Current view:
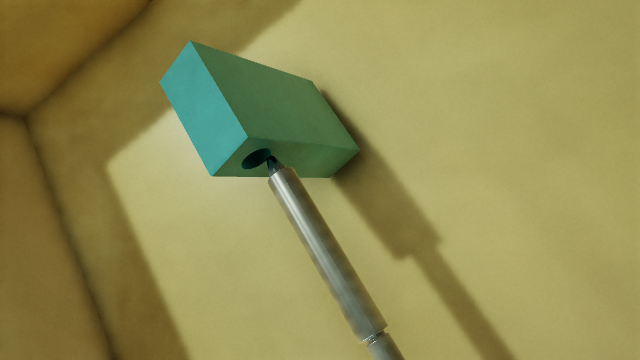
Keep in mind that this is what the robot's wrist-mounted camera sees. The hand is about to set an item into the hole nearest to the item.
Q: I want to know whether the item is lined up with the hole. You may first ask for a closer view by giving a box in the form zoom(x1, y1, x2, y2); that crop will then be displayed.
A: zoom(210, 140, 340, 270)
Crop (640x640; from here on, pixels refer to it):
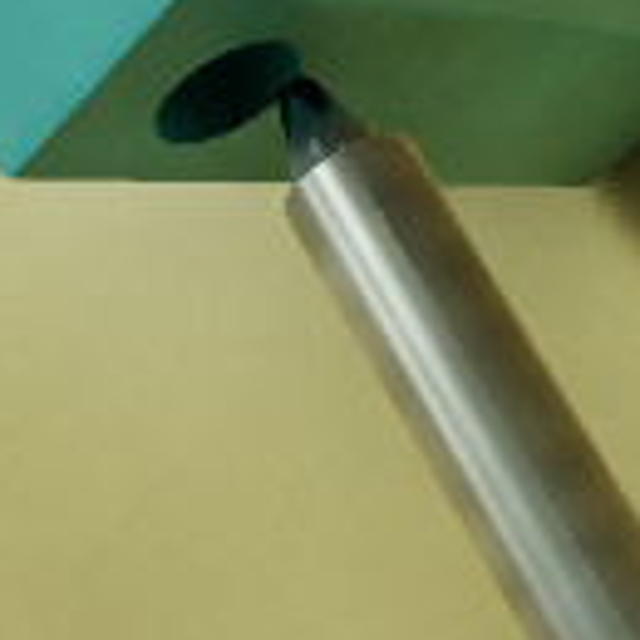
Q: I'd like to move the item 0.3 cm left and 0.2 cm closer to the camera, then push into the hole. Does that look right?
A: Yes. It's already straight, so go ahead.
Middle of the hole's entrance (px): [228, 93]
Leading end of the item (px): [290, 80]
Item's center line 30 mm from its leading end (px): [551, 519]
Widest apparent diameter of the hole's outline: 164 px
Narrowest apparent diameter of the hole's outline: 72 px
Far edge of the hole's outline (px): [247, 122]
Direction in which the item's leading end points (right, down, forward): [-0.50, -0.79, 0.36]
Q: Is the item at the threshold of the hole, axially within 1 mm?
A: Yes
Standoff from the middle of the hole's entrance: 0.0 cm
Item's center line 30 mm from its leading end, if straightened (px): [558, 519]
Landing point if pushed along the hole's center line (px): [288, 76]
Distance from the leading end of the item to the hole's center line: 0.4 cm
